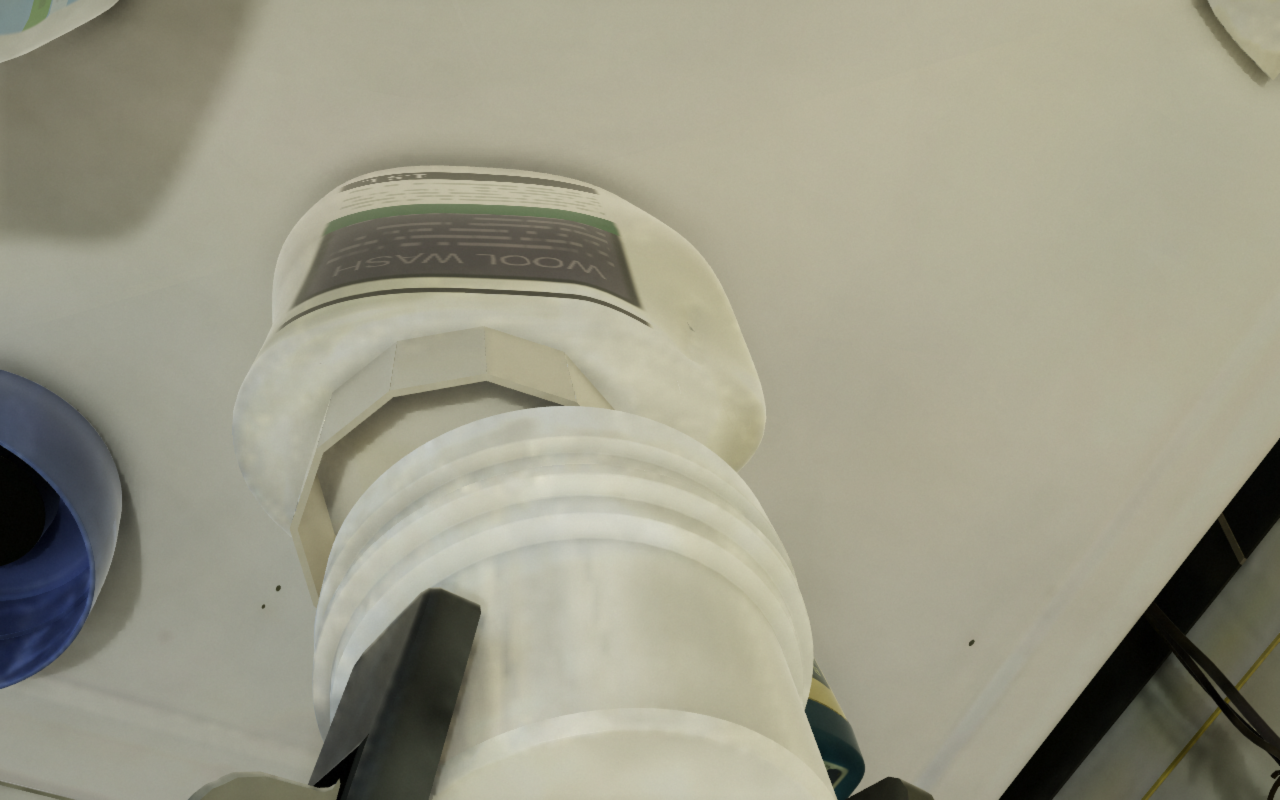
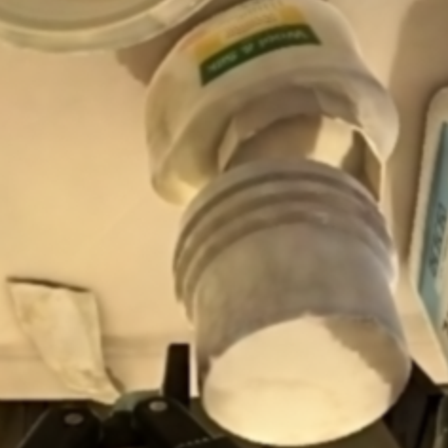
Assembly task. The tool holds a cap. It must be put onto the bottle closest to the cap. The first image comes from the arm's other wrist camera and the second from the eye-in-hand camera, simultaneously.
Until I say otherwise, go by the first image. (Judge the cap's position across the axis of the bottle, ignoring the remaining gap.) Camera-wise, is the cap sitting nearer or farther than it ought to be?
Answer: nearer
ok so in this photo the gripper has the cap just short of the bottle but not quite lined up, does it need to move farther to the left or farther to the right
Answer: farther to the left
